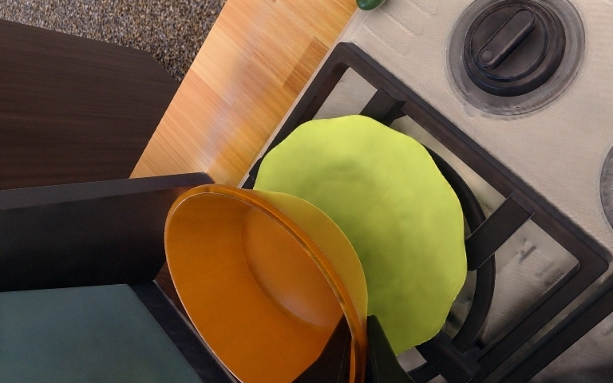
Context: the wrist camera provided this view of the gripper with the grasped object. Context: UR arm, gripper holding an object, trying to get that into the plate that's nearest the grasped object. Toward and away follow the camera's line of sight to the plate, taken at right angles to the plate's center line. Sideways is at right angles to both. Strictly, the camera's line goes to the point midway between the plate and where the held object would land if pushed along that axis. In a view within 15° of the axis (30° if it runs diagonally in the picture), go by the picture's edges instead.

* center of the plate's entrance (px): (337, 244)
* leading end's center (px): (302, 263)
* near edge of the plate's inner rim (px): (427, 209)
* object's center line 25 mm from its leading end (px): (252, 305)
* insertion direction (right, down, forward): [0.50, -0.07, 0.87]
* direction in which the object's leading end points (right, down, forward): [0.60, -0.41, 0.68]
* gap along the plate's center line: 36 mm
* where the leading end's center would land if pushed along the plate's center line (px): (347, 246)
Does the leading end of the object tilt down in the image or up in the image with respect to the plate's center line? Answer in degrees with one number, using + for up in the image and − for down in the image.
15
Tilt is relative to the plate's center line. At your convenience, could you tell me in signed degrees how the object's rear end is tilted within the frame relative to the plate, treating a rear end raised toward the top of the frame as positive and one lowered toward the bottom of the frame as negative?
-15°
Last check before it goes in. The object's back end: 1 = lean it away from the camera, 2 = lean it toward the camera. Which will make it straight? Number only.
2
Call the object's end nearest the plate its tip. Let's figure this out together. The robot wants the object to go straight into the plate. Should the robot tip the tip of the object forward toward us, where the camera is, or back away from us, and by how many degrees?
Back away from us, 18 degrees.
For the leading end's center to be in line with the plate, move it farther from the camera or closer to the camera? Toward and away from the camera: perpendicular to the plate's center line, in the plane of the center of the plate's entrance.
farther
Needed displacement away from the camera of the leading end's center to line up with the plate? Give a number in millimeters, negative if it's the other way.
4
